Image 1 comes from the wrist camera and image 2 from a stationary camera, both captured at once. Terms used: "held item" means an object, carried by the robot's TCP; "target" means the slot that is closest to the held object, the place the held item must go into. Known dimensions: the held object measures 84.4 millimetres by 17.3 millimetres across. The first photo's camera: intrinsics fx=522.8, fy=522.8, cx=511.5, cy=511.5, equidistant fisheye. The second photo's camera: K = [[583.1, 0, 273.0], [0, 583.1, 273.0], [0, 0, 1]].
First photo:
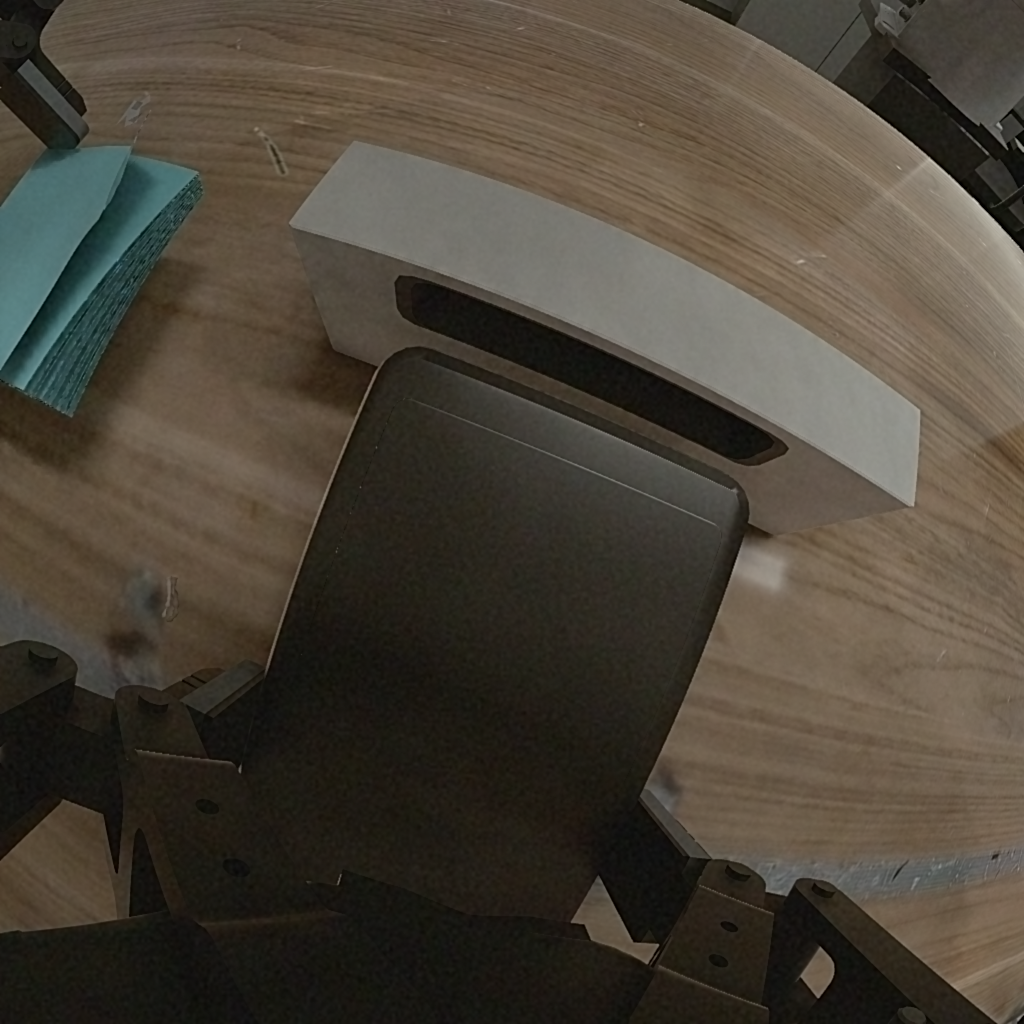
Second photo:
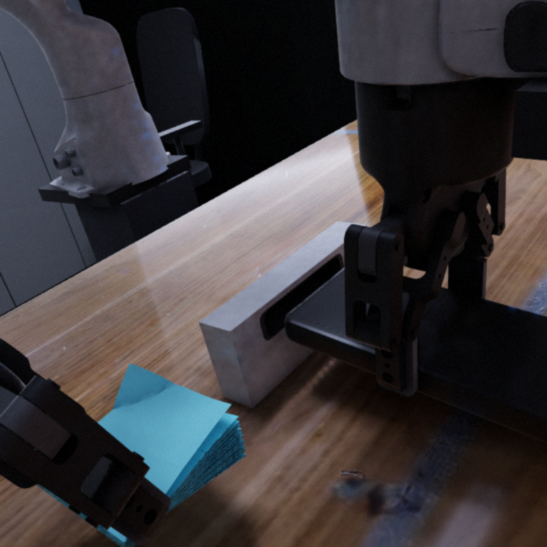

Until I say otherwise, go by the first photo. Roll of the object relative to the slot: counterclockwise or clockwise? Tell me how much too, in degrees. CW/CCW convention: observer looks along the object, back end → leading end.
clockwise, 1°
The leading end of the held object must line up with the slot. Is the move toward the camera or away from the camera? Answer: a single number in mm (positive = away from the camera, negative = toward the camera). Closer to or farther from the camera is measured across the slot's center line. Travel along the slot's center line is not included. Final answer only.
-0.3
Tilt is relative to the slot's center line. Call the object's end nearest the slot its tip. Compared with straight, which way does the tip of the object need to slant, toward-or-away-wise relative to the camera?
Away from the camera
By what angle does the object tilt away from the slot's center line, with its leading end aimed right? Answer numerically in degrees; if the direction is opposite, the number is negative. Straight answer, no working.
+1
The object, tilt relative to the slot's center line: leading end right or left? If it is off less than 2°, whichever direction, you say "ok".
ok
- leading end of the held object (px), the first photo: (582, 414)
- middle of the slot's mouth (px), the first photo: (595, 374)
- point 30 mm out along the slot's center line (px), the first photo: (550, 500)
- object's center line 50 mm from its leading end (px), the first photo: (496, 640)
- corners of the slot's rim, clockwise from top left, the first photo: (410, 276), (783, 442), (738, 462), (412, 322)
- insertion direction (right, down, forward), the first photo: [0.35, -0.92, 0.20]
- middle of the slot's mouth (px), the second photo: (305, 294)
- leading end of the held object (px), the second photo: (317, 296)
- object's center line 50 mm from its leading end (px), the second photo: (382, 318)
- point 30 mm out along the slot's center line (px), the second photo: (341, 301)
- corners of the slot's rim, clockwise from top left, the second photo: (262, 314), (338, 254), (342, 277), (268, 339)
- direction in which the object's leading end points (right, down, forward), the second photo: [-0.77, -0.25, 0.58]
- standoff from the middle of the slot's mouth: 10.1 mm
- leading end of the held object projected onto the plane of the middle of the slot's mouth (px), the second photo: (305, 294)
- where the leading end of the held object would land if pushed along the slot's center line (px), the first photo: (596, 374)
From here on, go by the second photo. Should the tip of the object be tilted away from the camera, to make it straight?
Yes
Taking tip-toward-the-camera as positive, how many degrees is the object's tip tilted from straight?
5 degrees
